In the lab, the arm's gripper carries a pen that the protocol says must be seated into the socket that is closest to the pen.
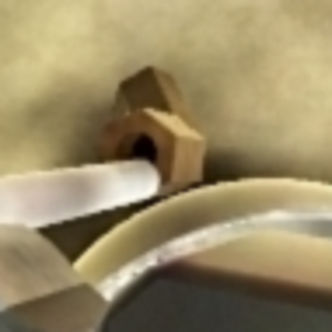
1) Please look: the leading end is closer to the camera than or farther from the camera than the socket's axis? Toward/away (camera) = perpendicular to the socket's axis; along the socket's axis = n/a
Closer
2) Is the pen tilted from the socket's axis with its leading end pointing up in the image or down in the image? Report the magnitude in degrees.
Up, 3°
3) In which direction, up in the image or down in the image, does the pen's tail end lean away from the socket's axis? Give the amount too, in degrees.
Down, 3°
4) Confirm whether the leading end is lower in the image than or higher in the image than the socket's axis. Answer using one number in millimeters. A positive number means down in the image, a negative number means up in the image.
6
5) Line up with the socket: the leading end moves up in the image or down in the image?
Up
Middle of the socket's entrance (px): [136, 152]
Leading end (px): [140, 179]
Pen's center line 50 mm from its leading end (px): [56, 196]
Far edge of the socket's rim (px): [116, 152]
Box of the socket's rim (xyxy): [116, 131, 156, 174]
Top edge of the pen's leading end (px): [140, 159]
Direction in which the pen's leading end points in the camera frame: [0.38, 0.14, 0.91]
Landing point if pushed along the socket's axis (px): [142, 179]
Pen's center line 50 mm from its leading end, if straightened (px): [52, 179]
